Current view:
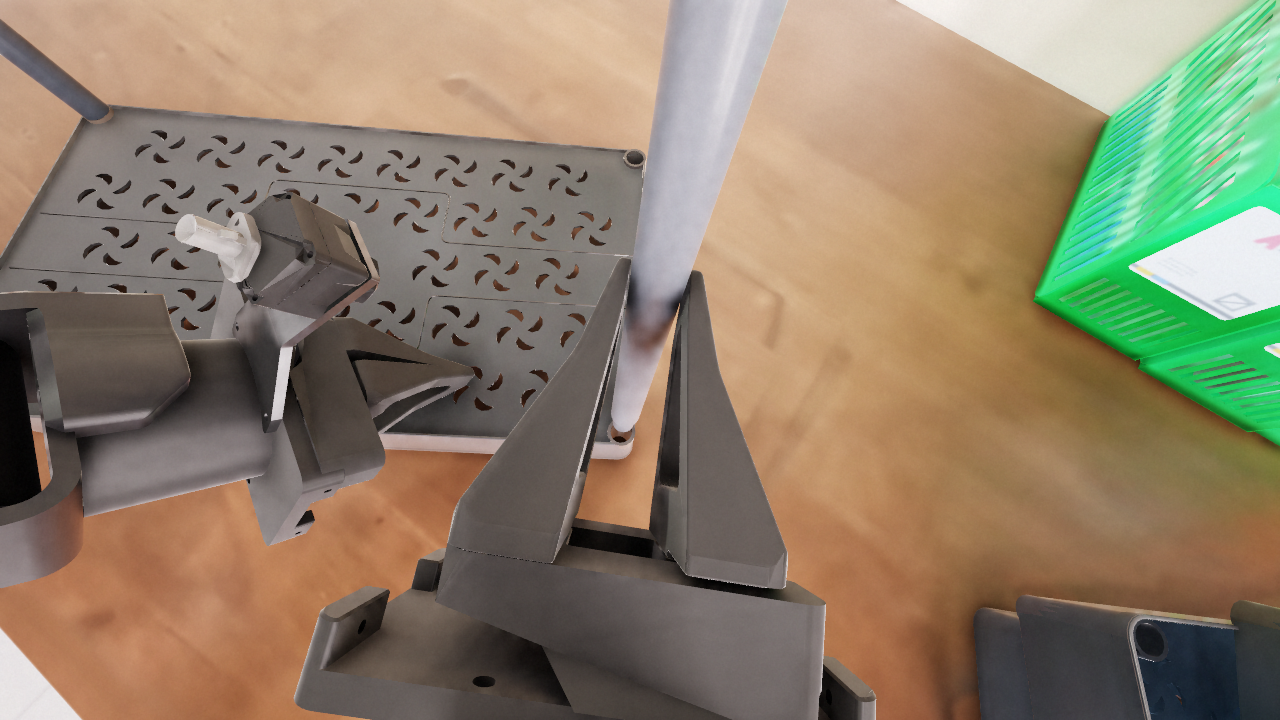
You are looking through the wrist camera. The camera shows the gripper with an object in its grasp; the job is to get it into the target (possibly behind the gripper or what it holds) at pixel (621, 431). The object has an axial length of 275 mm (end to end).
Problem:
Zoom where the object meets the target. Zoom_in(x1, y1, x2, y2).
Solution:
zoom_in(580, 370, 680, 470)
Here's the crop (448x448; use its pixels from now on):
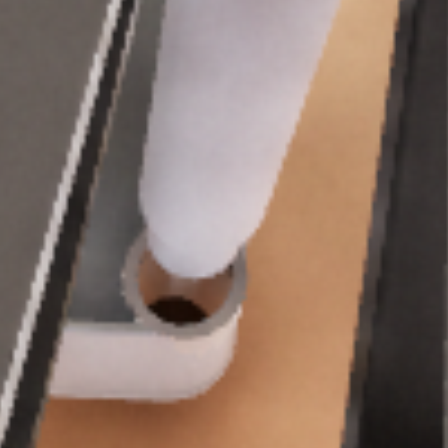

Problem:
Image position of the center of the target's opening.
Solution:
(185, 276)

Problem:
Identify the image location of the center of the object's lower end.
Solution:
(193, 232)

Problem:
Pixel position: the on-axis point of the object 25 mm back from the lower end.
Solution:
(207, 176)

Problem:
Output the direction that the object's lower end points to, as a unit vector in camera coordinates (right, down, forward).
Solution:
[-0.10, 0.40, 0.91]

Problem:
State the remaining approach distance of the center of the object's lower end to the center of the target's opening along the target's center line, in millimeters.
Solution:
Hard to tell when looking along the axis: about 0 to 22 mm. A side view would settle it.

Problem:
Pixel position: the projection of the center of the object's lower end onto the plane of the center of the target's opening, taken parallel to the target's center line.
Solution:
(193, 236)

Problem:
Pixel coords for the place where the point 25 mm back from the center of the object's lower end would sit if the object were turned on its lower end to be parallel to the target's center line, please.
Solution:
(202, 192)

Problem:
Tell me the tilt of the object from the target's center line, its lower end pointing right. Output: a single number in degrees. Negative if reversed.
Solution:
-1

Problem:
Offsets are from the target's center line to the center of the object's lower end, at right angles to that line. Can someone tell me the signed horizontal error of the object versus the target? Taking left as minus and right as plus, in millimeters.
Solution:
+0.9 mm

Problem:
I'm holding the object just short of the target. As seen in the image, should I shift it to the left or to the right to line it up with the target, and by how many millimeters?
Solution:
To the left, 0.9 mm

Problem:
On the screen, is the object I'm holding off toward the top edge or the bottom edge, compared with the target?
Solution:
top

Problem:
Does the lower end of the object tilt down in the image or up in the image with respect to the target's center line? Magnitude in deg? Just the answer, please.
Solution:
down, 5 degrees

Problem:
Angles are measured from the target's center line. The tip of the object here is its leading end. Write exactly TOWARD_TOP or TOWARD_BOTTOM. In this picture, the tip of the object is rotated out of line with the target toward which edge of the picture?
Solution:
TOWARD_BOTTOM
